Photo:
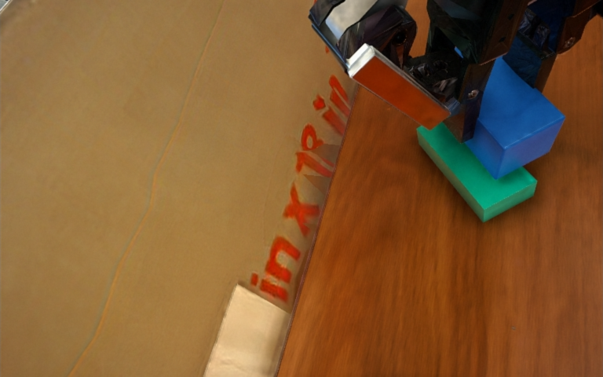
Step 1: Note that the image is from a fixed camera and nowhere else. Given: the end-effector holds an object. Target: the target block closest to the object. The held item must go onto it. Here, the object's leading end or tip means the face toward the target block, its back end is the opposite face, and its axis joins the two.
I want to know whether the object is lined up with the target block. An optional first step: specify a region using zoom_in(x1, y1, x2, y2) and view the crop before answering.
zoom_in(363, 0, 603, 240)
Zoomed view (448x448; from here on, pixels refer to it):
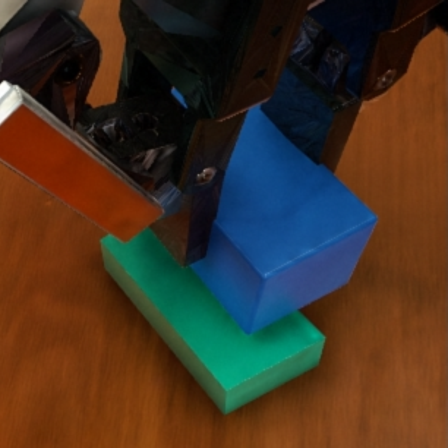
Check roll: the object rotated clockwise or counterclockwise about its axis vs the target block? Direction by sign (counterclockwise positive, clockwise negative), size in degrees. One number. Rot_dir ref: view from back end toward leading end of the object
-1
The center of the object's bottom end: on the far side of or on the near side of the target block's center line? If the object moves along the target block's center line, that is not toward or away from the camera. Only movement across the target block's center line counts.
Far side
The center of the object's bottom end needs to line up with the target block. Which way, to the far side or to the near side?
Near side
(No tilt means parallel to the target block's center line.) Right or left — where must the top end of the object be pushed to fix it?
It must be pushed to the left.
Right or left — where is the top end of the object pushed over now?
It is pushed over to the right.
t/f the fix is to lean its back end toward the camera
false
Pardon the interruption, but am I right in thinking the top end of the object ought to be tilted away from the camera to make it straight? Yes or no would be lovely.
Yes
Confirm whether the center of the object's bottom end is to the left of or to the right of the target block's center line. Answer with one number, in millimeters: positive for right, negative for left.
5.5
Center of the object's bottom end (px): (227, 230)
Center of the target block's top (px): (202, 284)
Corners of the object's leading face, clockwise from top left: (121, 183), (209, 136), (349, 284), (246, 337)
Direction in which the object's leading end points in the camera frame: [0.27, 0.42, 0.86]
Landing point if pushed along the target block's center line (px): (226, 241)
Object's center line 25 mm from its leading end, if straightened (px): (231, 167)
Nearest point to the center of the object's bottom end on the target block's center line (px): (203, 273)
